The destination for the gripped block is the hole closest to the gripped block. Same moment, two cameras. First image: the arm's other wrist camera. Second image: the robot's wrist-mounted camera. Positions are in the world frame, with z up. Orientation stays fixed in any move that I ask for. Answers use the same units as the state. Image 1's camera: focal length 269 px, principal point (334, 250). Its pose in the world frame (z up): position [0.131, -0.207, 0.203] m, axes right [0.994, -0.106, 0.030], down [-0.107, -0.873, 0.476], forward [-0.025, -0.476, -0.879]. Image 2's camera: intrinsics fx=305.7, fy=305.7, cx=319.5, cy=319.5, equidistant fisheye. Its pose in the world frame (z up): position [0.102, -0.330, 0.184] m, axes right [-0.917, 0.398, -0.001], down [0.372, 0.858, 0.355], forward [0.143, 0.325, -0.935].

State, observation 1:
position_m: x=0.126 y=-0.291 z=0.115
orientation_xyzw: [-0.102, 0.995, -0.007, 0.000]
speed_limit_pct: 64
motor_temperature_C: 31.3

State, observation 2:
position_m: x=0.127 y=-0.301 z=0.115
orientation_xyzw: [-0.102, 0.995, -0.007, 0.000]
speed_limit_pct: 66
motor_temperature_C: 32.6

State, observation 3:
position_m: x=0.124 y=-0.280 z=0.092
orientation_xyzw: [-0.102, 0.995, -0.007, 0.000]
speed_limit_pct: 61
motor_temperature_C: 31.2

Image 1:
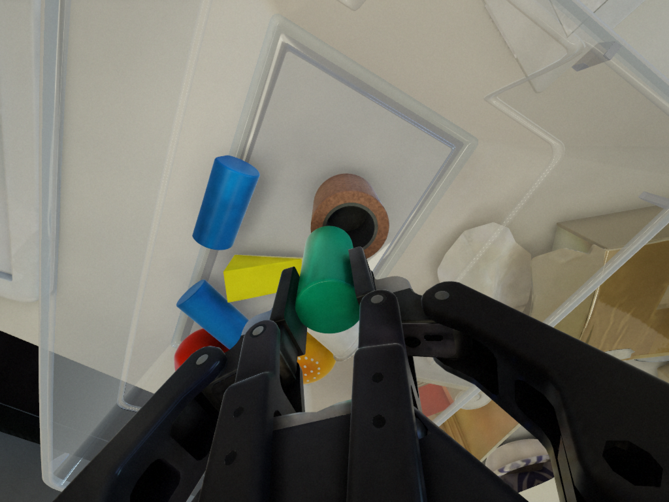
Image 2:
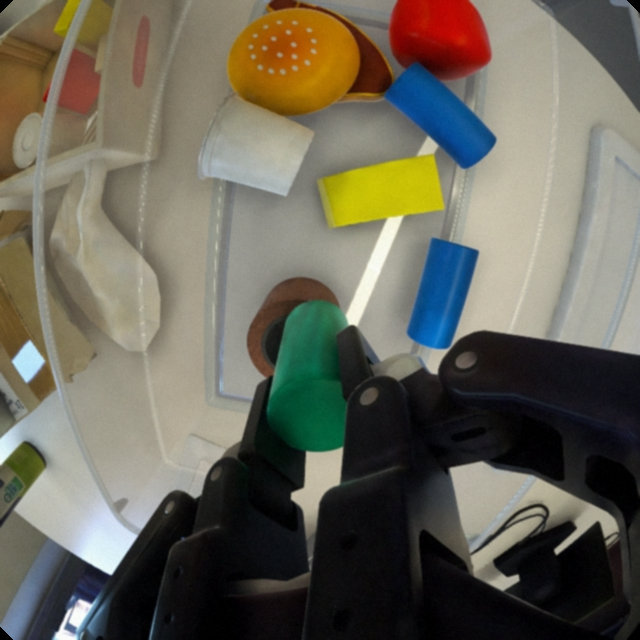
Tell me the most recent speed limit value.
61%
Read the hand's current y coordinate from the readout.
-0.280 m
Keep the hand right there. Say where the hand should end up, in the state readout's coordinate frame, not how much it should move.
x=0.124 y=-0.280 z=0.092
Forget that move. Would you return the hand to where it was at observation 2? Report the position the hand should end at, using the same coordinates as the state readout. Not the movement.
x=0.127 y=-0.301 z=0.115
